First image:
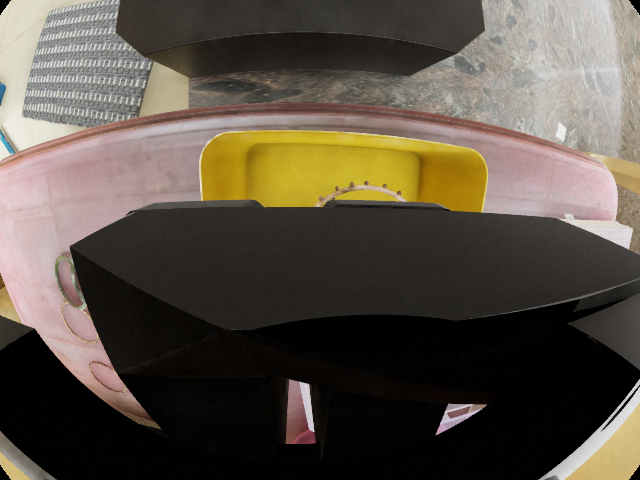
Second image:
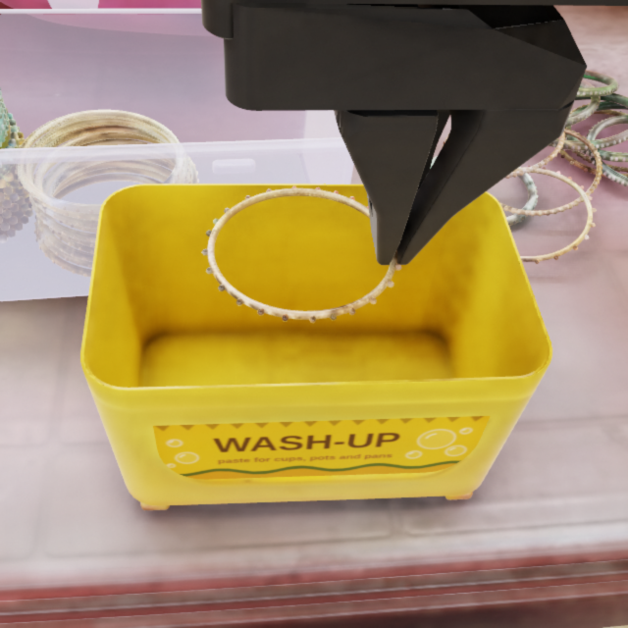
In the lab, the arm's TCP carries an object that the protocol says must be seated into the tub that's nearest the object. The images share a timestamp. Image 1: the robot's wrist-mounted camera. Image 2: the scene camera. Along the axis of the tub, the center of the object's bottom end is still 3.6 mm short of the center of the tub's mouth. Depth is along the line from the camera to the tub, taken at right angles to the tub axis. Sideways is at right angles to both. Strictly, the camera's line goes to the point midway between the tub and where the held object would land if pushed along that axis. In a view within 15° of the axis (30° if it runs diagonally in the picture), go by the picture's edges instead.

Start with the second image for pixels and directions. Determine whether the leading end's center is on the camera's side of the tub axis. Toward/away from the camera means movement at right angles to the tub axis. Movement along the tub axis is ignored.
No
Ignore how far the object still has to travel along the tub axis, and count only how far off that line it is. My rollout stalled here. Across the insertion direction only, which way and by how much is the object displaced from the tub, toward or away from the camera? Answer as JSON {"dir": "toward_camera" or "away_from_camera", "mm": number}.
{"dir": "away_from_camera", "mm": 5.1}
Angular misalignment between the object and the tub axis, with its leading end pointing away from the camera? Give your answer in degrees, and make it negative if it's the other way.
-1
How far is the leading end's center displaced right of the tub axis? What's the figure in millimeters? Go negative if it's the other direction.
-3.3
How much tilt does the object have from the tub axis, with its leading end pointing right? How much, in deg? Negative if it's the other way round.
0
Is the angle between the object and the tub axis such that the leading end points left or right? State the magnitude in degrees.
0 deg
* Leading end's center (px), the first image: [360, 249]
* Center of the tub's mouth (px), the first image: [354, 234]
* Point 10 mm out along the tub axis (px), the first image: [358, 243]
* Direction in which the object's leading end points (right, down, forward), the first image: [-0.07, -0.38, 0.92]
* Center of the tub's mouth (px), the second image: [312, 274]
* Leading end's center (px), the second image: [302, 252]
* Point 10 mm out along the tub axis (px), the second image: [314, 248]
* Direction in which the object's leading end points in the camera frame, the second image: [-0.05, 0.69, 0.72]
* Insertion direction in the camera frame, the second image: [-0.05, 0.68, 0.74]
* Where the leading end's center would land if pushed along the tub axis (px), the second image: [302, 261]
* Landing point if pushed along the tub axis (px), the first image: [359, 246]
